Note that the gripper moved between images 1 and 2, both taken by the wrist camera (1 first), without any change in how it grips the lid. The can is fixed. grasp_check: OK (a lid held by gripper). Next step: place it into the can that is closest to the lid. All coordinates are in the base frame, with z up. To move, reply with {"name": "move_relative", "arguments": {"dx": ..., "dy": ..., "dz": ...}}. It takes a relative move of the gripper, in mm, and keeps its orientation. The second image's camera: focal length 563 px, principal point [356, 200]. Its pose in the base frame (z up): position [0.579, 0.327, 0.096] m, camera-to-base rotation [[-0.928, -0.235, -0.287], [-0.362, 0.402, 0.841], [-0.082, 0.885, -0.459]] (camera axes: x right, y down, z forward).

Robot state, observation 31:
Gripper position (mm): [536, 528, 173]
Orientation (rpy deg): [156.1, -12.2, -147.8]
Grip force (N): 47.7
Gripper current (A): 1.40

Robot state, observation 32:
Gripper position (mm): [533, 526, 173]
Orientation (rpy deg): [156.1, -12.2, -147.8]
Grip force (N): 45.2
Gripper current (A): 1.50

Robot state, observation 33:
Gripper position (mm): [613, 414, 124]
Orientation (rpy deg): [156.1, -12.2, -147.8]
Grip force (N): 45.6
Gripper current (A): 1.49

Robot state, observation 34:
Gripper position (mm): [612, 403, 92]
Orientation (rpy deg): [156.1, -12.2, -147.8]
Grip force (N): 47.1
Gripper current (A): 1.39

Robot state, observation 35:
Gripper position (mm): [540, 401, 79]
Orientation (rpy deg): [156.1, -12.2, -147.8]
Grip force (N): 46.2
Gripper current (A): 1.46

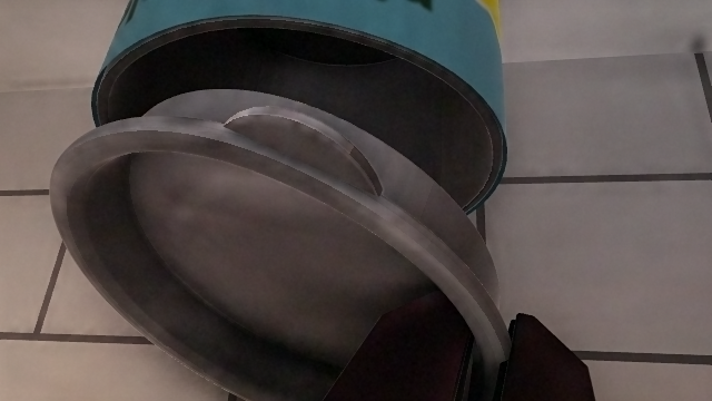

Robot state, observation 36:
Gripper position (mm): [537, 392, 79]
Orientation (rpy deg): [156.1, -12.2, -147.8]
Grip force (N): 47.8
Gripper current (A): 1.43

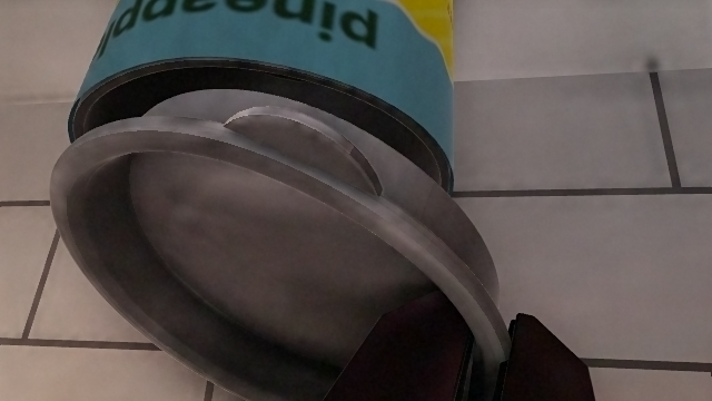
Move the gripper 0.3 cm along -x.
{"name": "move_relative", "arguments": {"dx": -3, "dy": 0, "dz": 0}}

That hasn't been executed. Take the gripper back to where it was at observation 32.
{"name": "move_relative", "arguments": {"dx": -4, "dy": 134, "dz": 94}}

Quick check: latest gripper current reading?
1.43 A
